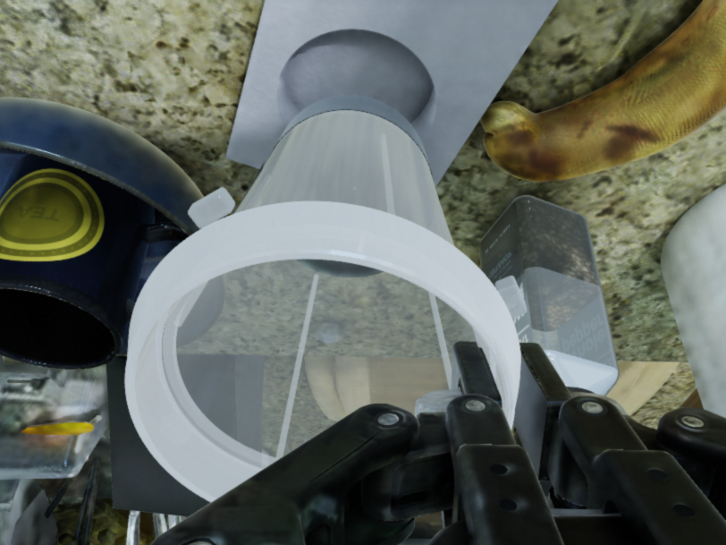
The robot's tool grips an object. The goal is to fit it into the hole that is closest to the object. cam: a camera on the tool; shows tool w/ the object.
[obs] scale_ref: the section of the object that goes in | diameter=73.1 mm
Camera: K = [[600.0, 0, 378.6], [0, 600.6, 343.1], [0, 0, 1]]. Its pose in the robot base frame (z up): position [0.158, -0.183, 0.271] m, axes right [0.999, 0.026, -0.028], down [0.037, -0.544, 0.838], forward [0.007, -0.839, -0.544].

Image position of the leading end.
(351, 173)
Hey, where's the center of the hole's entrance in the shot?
(356, 107)
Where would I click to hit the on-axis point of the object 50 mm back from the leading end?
(345, 222)
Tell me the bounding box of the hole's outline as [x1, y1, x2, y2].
[276, 29, 436, 169]
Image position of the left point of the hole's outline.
(276, 98)
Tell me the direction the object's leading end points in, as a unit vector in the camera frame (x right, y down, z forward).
[0.01, -0.62, 0.79]
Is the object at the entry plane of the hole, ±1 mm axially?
No
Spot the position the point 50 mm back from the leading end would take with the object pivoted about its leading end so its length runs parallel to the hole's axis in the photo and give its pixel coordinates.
(345, 255)
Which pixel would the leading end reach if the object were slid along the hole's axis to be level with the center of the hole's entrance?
(355, 125)
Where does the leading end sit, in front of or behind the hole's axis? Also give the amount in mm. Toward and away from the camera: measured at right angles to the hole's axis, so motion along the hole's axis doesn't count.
Behind, 10.2 mm
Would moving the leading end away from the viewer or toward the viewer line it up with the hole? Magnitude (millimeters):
Toward, 10.2 mm
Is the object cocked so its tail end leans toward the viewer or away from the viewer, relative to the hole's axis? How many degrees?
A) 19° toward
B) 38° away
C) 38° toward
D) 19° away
A
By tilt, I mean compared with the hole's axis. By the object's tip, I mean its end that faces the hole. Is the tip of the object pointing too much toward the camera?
No
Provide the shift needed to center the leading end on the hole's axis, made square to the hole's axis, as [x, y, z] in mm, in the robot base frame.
[0.7, 10.2, 0.0]
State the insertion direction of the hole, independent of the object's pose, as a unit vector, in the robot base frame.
[0.00, 0.00, -1.00]
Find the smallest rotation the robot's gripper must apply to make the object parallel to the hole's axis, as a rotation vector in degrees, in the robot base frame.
[19, -1, 0]
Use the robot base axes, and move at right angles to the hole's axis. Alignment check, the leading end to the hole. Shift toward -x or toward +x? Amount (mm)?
+x, 0.7 mm
